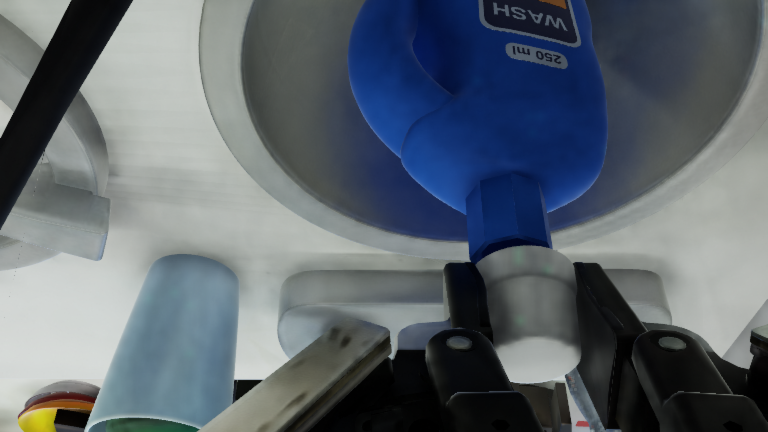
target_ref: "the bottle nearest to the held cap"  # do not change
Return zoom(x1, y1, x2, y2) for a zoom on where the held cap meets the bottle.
zoom(390, 220, 600, 430)
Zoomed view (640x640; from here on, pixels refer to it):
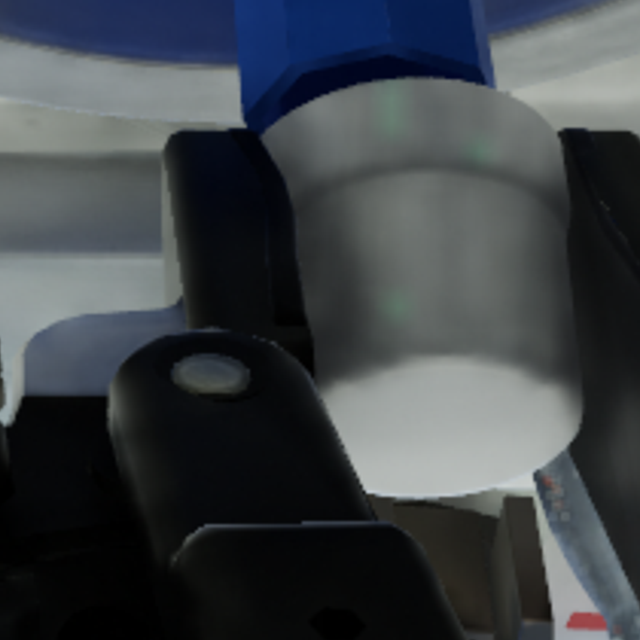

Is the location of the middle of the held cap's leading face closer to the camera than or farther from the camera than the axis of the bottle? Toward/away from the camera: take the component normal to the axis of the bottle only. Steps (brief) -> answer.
Leading end at (400, 174), bottle at (371, 120)
Gap along the axis ≈ 2.7 mm
Pushed straight on, it lands at (397, 146)
Its miss has a component of 28.2 px farther from the camera
Scale that way ≈ 7.16 px/mm
Offset = 28.2 / 7.16 = 3.9 mm
Answer: Farther

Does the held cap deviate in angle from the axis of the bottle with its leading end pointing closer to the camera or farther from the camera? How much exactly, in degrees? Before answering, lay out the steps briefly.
If it were straight, the held cap would be seen about 57° from end-on
It's seen about 55° from end-on
Its tail end leans 57 - 55 = 2° closer to the camera, so its leading end points farther from the camera
Answer: Farther, 2°

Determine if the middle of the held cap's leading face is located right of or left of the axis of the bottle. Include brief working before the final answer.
Leading end at (400, 174), bottle at (371, 120)
Gap along the axis ≈ 2.7 mm
Pushed straight on, it lands at (397, 146)
Its miss has a component of 22.2 px right
Scale that way ≈ 12.82 px/mm
Offset = 22.2 / 12.82 = 1.7 mm
Answer: Right
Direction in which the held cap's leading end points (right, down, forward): [0.02, -0.76, 0.65]
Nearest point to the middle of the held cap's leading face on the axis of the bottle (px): (374, 149)
